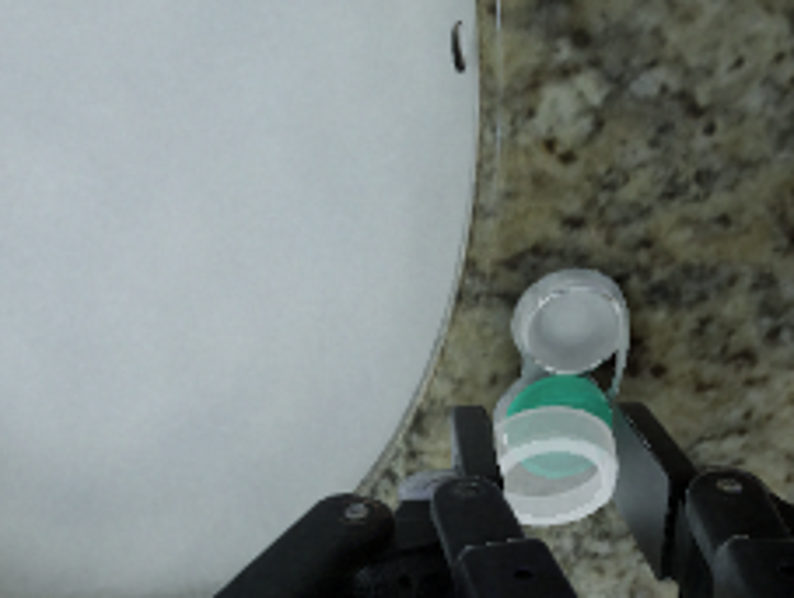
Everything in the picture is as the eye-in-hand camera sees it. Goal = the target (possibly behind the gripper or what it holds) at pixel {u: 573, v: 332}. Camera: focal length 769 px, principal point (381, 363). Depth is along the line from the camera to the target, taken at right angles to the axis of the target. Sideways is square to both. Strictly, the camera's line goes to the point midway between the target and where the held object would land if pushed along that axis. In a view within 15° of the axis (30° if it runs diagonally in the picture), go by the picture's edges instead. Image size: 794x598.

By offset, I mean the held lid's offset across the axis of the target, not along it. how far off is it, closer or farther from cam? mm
farther, 1.7 mm
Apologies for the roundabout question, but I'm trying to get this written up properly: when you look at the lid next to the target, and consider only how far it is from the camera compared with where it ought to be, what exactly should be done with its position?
Move it closer to the camera
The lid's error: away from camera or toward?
Away from the camera.
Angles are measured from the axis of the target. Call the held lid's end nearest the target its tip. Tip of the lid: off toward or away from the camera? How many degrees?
Toward, 10°
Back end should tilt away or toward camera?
toward
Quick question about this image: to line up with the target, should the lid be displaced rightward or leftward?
It should be displaced rightward.
